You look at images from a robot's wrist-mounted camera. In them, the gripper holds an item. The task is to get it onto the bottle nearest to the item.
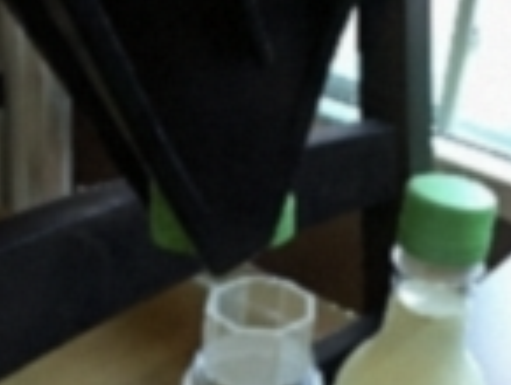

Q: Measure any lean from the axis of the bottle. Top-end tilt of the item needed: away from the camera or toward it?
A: The top end needs tilting 8.8° toward the camera.
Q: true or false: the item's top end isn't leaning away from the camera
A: false
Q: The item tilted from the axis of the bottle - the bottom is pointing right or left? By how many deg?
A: Right, 5.7°
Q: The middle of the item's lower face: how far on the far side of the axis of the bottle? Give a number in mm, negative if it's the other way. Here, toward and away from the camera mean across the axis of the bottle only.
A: 10.9
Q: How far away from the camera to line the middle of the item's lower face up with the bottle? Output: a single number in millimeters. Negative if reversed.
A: -10.9
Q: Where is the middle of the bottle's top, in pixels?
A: [262, 303]
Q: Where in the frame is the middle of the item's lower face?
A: [224, 232]
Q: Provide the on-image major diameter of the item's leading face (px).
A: 141 px
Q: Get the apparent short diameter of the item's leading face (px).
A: 41 px
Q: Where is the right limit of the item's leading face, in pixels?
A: [293, 231]
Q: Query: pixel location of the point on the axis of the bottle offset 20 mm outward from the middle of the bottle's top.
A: [272, 207]
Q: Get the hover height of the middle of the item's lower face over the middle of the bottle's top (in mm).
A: 8.7 mm
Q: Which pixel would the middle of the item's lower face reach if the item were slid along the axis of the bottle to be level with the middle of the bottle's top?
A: [221, 272]
